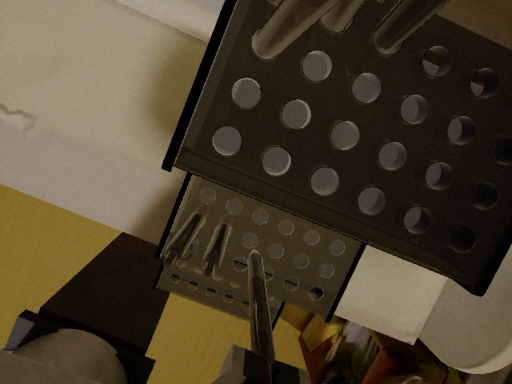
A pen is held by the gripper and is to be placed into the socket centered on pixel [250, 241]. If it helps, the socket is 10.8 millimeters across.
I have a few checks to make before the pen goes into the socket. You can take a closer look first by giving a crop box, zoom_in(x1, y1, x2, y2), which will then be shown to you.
zoom_in(200, 190, 300, 290)
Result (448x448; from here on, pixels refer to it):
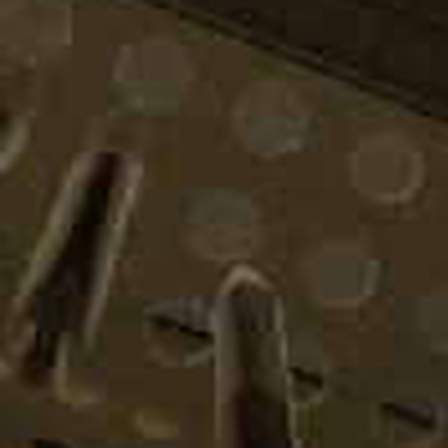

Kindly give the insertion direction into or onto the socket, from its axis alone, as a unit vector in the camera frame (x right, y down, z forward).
[-0.05, -0.16, 0.99]

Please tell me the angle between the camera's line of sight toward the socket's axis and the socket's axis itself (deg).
16°

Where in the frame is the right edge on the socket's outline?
(259, 224)

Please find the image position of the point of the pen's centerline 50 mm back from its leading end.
(255, 410)

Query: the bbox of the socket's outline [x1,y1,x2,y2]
[191, 196, 259, 261]

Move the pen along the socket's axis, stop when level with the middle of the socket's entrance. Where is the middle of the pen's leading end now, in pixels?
(243, 274)

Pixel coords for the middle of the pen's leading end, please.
(243, 275)

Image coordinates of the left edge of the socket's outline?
(191, 233)

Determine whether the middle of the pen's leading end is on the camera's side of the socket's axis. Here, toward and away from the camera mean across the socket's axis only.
no

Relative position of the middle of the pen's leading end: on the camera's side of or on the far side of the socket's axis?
far side

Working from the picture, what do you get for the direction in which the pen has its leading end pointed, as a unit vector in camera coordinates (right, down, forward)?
[-0.04, -0.22, 0.97]

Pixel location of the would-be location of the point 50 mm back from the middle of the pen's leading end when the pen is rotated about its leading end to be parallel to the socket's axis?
(258, 386)

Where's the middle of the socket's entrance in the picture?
(225, 228)

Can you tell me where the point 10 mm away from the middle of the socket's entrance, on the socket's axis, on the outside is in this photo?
(227, 246)

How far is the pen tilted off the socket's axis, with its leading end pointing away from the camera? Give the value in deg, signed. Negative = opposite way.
-4

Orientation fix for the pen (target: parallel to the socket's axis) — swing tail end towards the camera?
yes
